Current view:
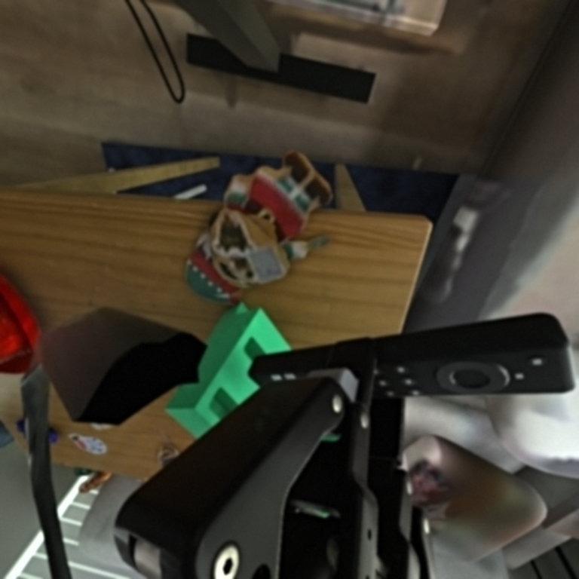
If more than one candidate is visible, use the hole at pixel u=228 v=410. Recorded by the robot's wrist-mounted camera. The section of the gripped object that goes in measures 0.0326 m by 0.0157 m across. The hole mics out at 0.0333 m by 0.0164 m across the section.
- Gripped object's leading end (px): (262, 378)
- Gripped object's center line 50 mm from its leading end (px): (325, 372)
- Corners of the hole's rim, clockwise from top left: (220, 385), (247, 414), (237, 436), (206, 406)
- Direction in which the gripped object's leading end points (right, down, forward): [-0.78, 0.25, 0.57]
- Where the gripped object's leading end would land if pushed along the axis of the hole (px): (235, 380)
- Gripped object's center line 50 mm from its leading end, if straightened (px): (326, 371)
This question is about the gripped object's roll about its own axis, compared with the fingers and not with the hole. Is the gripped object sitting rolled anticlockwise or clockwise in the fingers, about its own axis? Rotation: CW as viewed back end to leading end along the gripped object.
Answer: Anticlockwise
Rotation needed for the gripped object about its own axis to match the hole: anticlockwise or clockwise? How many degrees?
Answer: Clockwise, 6°
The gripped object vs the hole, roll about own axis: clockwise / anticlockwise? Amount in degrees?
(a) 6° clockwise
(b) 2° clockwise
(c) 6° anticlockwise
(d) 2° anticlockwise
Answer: c
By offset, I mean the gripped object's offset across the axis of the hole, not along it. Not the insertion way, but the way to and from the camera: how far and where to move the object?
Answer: 5.9 mm closer to the camera
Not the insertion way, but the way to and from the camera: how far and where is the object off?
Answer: 5.9 mm too far from the camera
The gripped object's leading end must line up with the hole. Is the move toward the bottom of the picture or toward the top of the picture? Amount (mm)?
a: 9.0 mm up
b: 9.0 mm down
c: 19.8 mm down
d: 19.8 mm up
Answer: c
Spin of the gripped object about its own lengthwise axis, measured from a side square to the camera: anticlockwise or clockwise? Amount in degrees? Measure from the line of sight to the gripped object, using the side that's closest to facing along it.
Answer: Clockwise, 36°
